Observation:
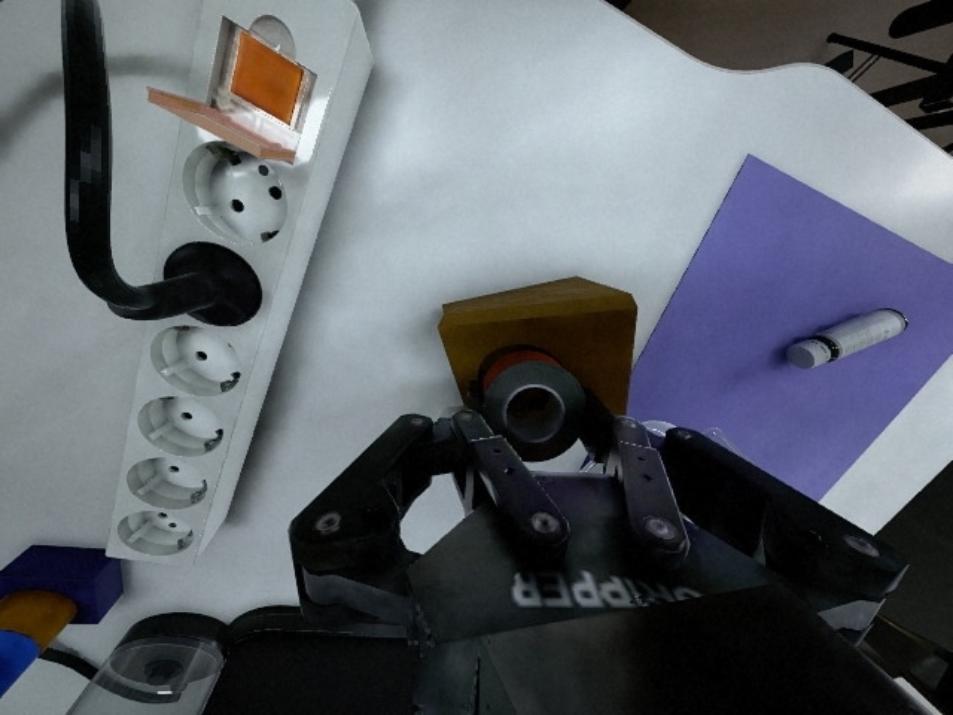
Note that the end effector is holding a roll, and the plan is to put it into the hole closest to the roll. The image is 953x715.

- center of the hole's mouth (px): [521, 380]
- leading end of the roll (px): [525, 396]
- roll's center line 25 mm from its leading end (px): [533, 413]
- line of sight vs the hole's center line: 42.7°
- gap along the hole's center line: 12.9 mm
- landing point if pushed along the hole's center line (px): [526, 380]

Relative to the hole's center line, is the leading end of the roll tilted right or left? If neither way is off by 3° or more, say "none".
left

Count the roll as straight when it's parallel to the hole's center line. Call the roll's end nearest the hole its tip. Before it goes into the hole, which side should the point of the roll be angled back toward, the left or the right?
It should be angled back toward the right.

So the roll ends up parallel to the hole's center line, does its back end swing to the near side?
no

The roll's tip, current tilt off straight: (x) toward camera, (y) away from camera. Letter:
y
